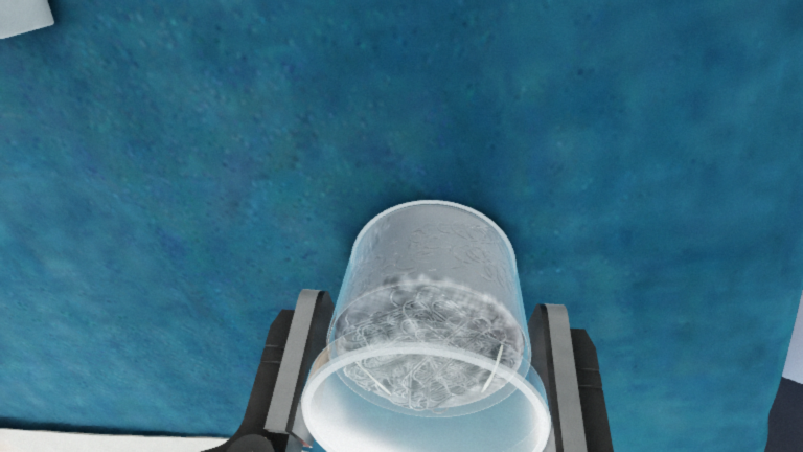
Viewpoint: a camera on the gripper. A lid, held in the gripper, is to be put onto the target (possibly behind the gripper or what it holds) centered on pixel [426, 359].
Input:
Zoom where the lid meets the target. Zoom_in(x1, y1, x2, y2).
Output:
zoom_in(210, 92, 570, 452)
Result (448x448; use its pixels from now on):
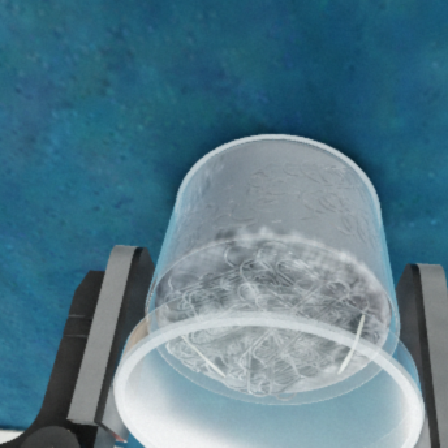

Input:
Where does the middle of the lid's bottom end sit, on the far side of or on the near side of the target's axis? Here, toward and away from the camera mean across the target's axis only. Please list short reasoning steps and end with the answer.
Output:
Leading end at (266, 385), target at (269, 332)
Gap along the axis ≈ 15.3 mm
Pushed straight on, it lands at (270, 325)
Its miss has a component of 7.6 px to the near side
Scale that way ≈ 2.91 px/mm
Offset = 7.6 / 2.91 = 2.6 mm
Answer: Near side

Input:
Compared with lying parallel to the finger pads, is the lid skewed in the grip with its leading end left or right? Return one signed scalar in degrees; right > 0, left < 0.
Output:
0

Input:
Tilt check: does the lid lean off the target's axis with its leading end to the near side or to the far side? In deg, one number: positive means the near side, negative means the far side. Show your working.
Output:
If it were straight, the lid would be seen about 56° from end-on
It's seen about 57° from end-on
Its rear end leans 57 - 56 = 1° to the far side, so its leading end points to the near side
Answer: 1

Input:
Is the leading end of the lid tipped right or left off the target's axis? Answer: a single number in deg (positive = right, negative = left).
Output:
1

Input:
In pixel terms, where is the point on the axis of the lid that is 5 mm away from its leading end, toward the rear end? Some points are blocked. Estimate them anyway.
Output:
(264, 408)

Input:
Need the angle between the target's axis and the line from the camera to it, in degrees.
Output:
51 deg

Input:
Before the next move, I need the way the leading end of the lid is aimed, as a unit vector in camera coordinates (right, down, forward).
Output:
[0.11, -0.58, 0.81]
